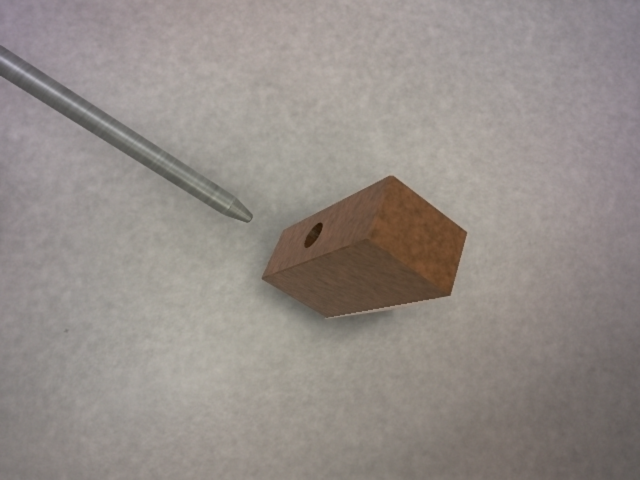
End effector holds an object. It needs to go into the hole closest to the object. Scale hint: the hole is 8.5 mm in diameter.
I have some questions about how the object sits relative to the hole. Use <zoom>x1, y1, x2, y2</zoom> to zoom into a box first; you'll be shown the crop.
<zoom>120, 130, 360, 370</zoom>
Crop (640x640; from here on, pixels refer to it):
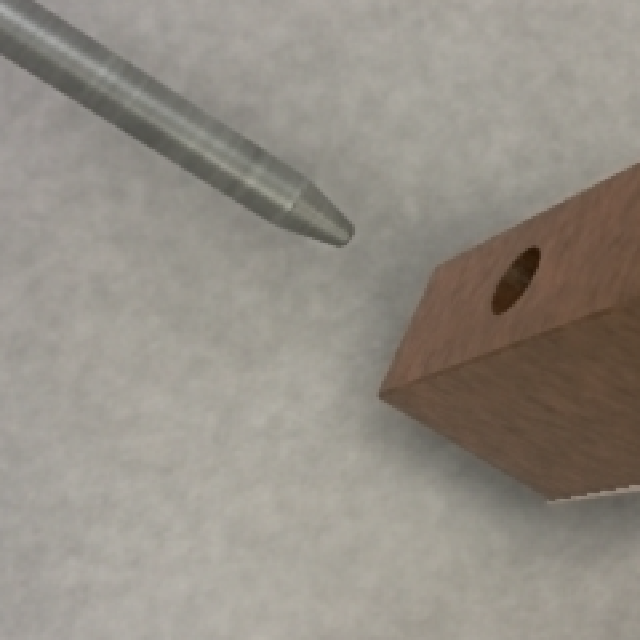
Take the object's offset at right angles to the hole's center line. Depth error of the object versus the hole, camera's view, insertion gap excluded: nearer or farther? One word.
farther
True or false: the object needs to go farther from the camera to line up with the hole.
False
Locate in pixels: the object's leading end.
(348, 237)
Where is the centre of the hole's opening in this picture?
(515, 280)
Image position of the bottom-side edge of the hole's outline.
(493, 313)
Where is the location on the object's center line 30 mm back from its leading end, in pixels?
(89, 73)
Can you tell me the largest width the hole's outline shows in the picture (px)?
79 px
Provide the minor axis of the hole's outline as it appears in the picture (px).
27 px
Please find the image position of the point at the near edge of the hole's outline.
(527, 287)
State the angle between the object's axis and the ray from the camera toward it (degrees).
77 deg
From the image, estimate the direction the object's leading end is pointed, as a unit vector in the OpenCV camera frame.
[0.78, 0.51, 0.36]
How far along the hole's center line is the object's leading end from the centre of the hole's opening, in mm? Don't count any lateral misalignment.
17.1 mm
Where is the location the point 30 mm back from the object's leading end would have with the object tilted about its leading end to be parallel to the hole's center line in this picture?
(89, 72)
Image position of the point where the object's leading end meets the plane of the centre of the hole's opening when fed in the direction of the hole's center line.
(479, 321)
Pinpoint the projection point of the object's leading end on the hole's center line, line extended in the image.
(384, 193)
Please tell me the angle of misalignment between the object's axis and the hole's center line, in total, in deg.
0 deg
